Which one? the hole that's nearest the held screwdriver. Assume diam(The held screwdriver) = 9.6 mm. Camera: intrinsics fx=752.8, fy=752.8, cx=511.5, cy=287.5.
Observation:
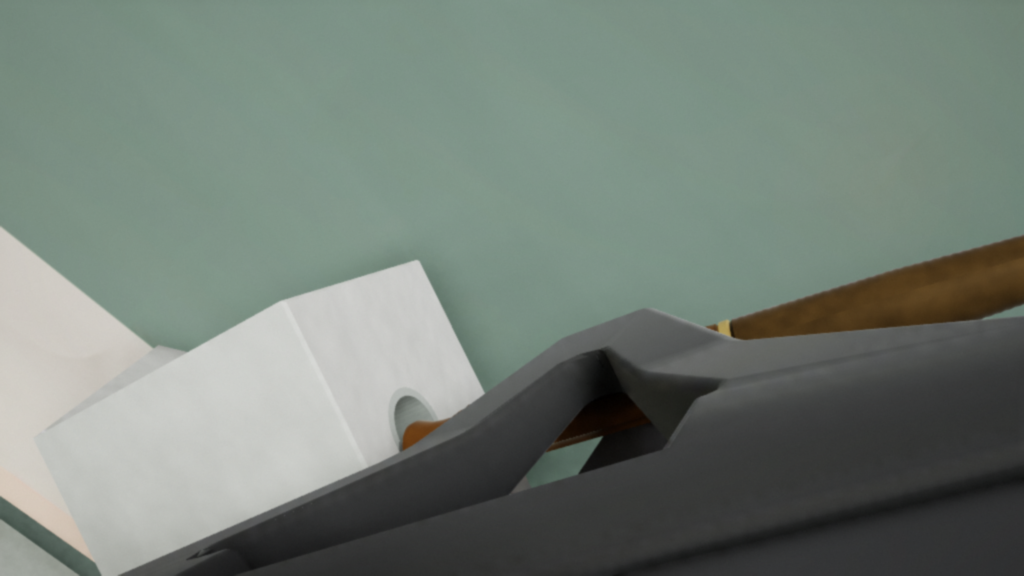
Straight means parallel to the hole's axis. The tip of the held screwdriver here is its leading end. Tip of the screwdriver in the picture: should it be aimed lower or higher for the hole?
lower
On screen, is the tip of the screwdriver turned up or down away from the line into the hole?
up
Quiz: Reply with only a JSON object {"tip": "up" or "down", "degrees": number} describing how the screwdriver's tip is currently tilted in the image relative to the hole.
{"tip": "up", "degrees": 5}
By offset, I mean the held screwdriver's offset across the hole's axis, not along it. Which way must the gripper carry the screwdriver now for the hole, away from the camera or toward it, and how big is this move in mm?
Away from the camera, 4.3 mm.
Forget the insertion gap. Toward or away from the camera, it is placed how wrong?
Too much toward the camera
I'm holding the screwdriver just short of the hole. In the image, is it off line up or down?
down
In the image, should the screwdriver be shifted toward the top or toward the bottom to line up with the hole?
Toward the top
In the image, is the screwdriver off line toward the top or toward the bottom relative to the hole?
Toward the bottom
